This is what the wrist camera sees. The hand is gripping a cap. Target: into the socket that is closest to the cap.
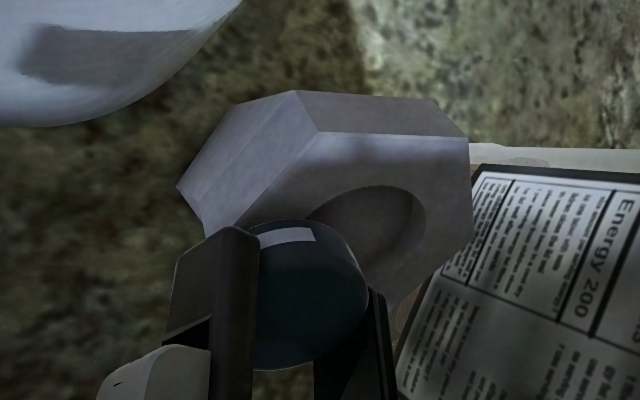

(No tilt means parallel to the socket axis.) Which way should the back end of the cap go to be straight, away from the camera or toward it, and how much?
Away from the camera, 4 degrees.
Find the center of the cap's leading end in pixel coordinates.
(278, 278)
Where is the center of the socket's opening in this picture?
(357, 245)
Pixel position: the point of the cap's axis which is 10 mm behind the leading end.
(288, 308)
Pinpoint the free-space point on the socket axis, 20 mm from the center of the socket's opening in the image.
(388, 303)
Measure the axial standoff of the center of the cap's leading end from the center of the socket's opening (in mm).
4.2
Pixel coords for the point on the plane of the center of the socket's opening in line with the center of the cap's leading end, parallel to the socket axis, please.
(274, 266)
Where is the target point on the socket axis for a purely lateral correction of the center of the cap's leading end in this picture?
(363, 256)
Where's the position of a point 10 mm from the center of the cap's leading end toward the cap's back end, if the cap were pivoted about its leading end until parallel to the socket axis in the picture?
(289, 309)
